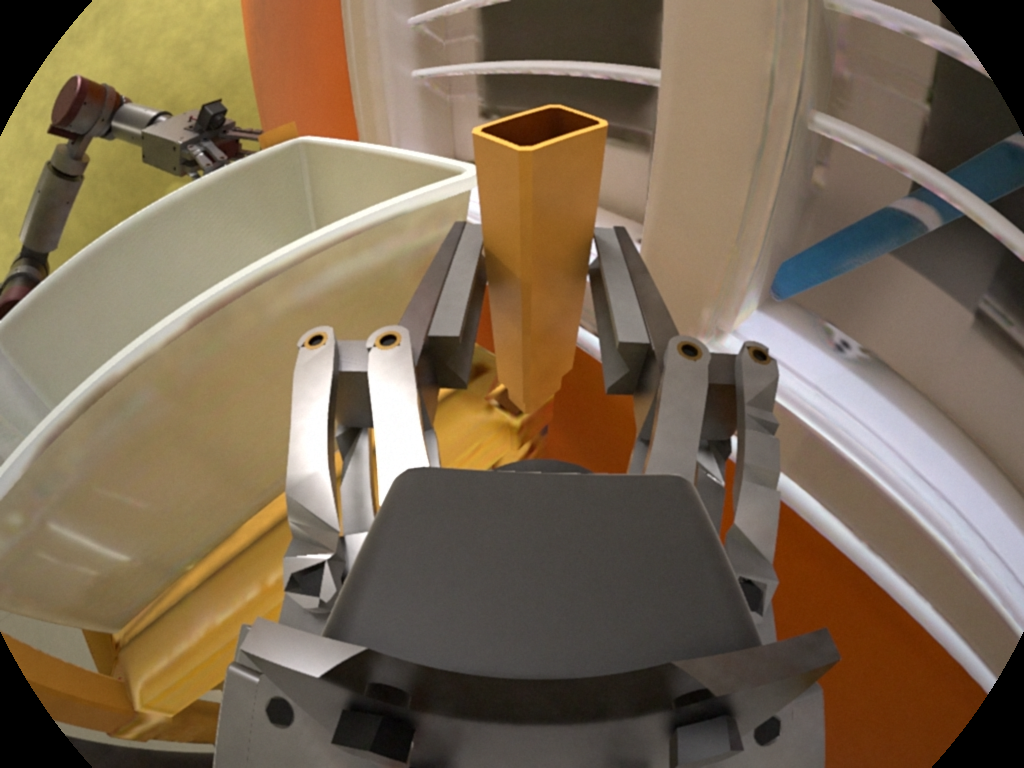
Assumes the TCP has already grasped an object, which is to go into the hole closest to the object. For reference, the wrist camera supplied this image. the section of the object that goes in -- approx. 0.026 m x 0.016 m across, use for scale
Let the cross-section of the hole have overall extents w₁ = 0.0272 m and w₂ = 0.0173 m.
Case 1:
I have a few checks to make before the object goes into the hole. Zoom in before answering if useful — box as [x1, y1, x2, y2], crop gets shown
[320, 190, 620, 490]
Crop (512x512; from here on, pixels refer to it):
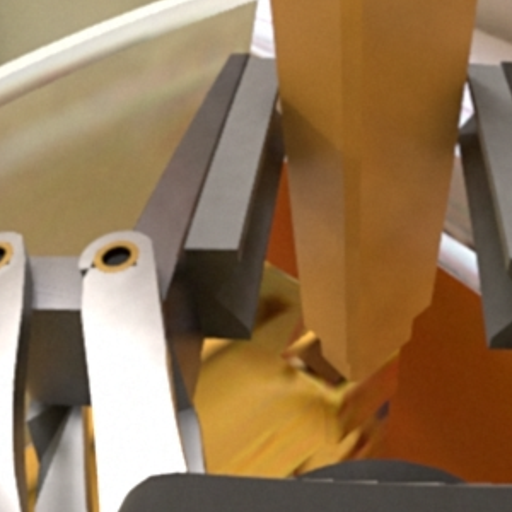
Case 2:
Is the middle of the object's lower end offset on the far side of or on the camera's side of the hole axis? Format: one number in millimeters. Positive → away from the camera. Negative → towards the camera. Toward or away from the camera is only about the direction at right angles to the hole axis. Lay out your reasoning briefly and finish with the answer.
Bottom at (366, 343), hole at (340, 345)
Gap along the axis ≈ 9.2 mm
Pushed straight in, it lands at (366, 363)
Its miss has a component of 17.8 px towards the camera
Scale that way ≈ 2.26 px/mm
Offset = 17.8 / 2.26 = 7.9 mm
Answer: -7.9
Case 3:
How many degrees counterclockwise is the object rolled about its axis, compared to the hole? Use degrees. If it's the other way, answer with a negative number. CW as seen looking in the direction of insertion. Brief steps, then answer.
Across its bottom, its midline runs from (349, 327) to (384, 360)
Matched to the hole, that would run from (347, 329) to (386, 358)
So it's rolled about 5° clockwise
Answer: -5
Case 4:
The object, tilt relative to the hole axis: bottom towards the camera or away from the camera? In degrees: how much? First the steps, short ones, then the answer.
Bottom at (366, 343)
50 mm back along its center line: (370, 243)
If it were straight, that would be at (369, 212)
The difference has a component of 26.6 px towards the camera
At about 2.32 px/mm, that's 26.6 / 2.32 = 11.5 mm
Its tail end leans asin(11.5 / 50) = 13° that way, so its bottom points away from the camera
Answer: Away, 13°
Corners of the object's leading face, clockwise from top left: (318, 352), (378, 304), (414, 335), (354, 386)
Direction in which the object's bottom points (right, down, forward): [0.03, 0.52, 0.85]
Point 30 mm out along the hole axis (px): (339, 276)
